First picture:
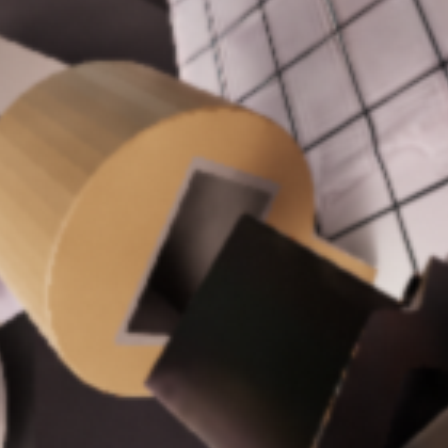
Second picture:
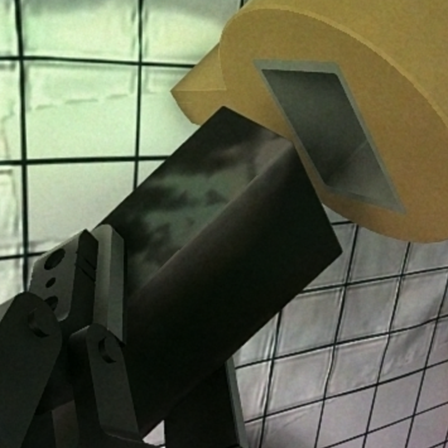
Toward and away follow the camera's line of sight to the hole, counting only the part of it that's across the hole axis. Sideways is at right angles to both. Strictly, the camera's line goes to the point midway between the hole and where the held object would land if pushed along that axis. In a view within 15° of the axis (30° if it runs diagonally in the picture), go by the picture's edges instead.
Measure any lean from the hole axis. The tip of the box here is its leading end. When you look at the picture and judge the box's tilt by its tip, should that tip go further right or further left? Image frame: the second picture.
The tip should go further left.
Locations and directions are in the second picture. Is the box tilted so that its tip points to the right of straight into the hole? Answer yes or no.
yes
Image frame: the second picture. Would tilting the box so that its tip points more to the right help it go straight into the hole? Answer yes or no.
no
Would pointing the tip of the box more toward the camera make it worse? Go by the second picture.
Yes
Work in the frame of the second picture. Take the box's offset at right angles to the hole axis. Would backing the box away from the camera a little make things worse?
No
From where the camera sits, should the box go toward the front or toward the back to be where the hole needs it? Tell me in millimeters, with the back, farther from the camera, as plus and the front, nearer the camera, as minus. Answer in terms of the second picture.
+6.8 mm
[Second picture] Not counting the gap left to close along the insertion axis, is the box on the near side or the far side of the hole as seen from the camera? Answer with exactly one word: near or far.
near
